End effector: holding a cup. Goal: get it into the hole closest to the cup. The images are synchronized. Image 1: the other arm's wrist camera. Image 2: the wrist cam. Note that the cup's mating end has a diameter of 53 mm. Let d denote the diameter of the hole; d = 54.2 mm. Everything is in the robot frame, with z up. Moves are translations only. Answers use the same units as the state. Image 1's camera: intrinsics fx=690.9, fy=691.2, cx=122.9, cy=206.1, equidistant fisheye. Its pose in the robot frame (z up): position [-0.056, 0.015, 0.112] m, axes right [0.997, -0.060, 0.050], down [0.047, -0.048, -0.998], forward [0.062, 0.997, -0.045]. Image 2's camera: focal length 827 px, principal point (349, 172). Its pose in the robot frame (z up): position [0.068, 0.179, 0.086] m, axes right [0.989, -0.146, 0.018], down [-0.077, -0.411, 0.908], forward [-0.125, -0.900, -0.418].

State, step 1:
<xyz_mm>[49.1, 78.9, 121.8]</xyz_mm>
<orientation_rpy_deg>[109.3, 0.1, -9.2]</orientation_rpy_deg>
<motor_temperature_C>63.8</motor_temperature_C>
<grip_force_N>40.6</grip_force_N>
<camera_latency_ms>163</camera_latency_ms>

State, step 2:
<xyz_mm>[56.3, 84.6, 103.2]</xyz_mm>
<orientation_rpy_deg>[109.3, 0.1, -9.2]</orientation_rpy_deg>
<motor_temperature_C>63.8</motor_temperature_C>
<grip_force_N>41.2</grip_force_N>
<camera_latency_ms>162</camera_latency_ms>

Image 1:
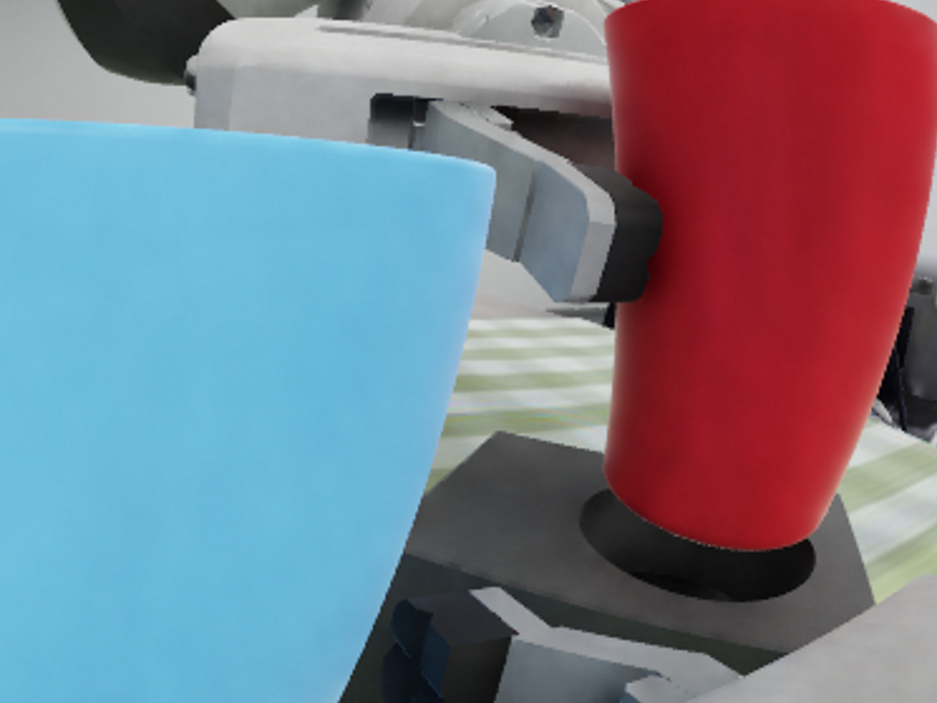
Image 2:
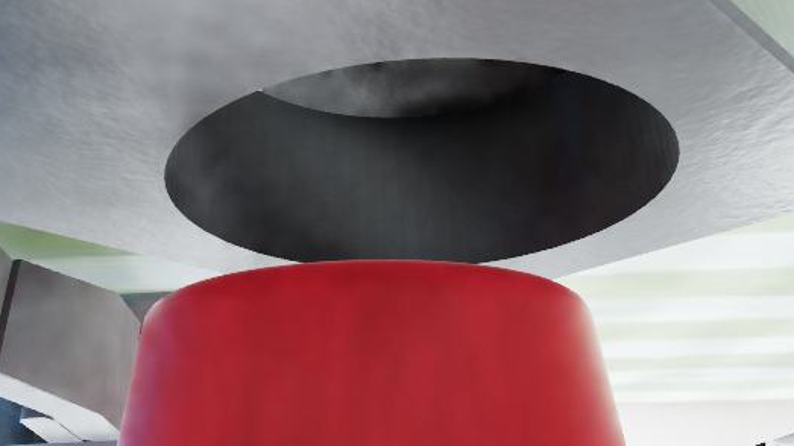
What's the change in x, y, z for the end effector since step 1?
[7.2, 5.7, -18.6]
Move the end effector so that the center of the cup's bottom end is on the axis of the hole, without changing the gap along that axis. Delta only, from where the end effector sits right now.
[6.5, 4.6, 0.0]
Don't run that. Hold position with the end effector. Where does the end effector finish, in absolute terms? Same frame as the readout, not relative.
[56.3, 84.6, 103.2]
